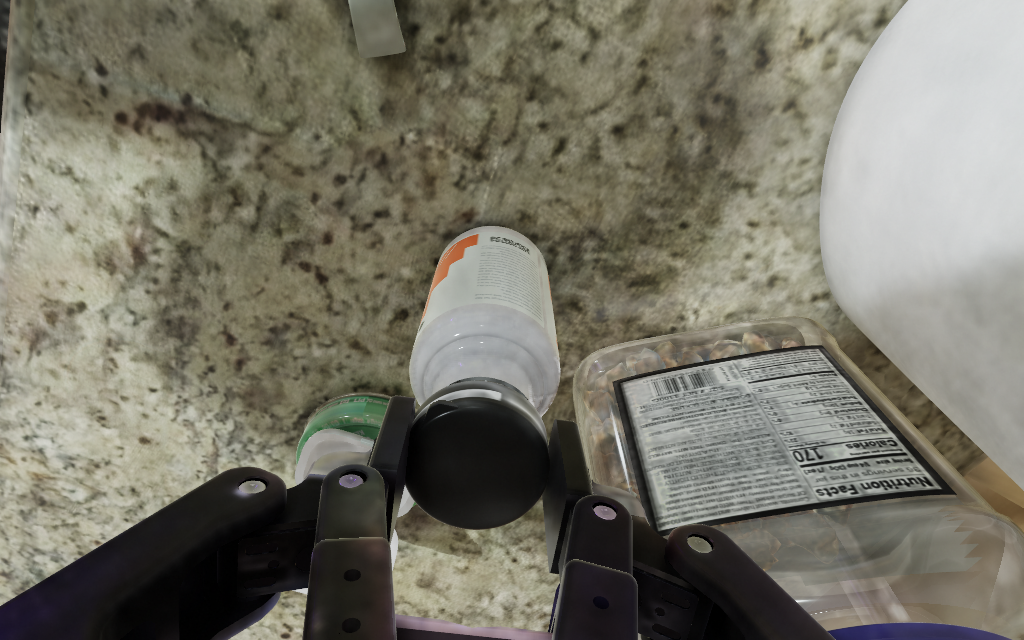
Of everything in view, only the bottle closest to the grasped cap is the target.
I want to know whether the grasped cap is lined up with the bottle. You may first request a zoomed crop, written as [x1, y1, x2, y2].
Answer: [380, 330, 570, 520]
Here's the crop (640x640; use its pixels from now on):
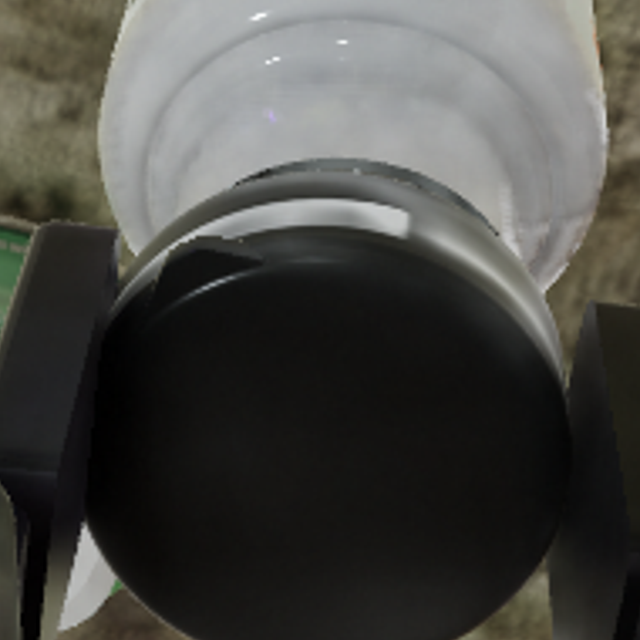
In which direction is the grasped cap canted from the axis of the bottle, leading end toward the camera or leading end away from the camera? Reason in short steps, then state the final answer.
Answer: If it were straight, the grasped cap would be seen about 41° from end-on
It's seen about 32° from end-on
Its back end leans 41 - 32 = 9° toward the camera, so its leading end points away from the camera
=> away
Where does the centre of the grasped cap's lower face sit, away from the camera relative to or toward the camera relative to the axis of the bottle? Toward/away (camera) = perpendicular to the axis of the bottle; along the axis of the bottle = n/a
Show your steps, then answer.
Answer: Leading end at (330, 379), bottle at (341, 307)
Gap along the axis ≈ 5.3 mm
Pushed straight on, it lands at (333, 338)
Its miss has a component of 31.6 px away from the camera
Scale that way ≈ 8.95 px/mm
Offset = 31.6 / 8.95 = 3.5 mm
=> away
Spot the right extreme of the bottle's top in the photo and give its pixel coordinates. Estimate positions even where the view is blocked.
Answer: (522, 320)
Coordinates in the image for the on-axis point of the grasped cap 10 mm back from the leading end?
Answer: (323, 445)
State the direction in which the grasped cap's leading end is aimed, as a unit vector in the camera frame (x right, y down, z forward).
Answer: [0.00, -0.33, 0.94]
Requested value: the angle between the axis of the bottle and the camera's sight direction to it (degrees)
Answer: 39 degrees
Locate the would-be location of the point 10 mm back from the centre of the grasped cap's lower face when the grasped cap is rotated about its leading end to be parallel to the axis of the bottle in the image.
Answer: (323, 461)
